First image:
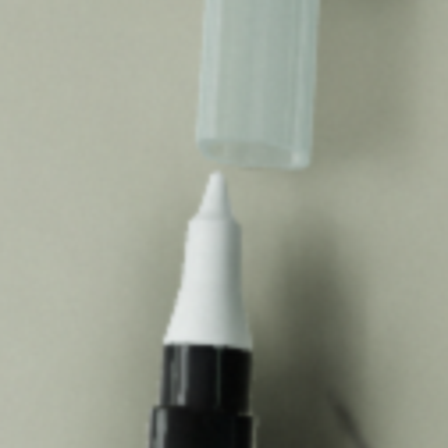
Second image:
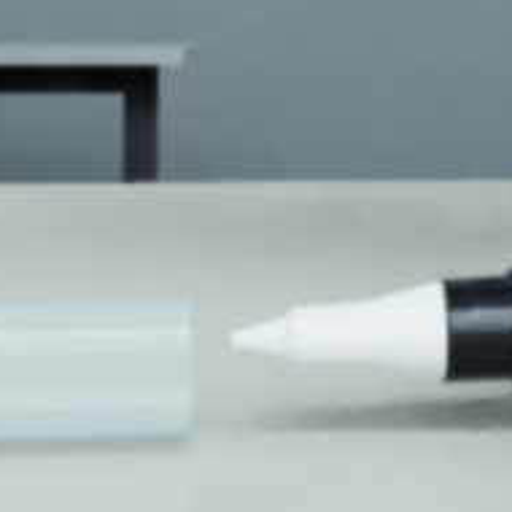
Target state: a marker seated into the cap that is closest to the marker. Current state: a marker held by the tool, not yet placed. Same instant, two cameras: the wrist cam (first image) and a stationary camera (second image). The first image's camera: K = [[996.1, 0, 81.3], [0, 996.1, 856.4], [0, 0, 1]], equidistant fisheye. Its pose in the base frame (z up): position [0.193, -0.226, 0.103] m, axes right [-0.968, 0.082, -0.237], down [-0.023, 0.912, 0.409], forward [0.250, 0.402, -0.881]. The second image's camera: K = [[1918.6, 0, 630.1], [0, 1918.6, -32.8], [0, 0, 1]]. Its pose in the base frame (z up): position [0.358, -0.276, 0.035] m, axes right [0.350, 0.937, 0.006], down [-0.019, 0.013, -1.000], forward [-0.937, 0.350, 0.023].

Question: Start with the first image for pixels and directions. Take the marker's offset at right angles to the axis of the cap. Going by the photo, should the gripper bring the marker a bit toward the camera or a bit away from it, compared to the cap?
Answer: A bit away from the camera, 2.2 mm.
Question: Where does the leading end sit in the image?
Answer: (217, 171)
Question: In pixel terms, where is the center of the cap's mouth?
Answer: (254, 154)
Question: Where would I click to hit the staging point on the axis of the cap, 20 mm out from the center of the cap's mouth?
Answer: (239, 352)
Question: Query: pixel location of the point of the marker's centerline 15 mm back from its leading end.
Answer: (209, 323)
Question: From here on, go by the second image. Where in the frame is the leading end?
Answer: (226, 340)
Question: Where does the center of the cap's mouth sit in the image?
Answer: (192, 366)
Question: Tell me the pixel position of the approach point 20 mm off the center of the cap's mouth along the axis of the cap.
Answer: (436, 360)
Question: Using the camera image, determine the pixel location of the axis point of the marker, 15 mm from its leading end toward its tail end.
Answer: (412, 332)
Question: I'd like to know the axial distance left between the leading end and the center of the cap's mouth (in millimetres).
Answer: 2.7
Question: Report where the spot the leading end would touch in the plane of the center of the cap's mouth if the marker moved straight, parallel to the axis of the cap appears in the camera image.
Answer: (192, 341)
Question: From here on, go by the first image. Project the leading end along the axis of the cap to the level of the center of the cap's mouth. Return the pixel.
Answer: (219, 145)
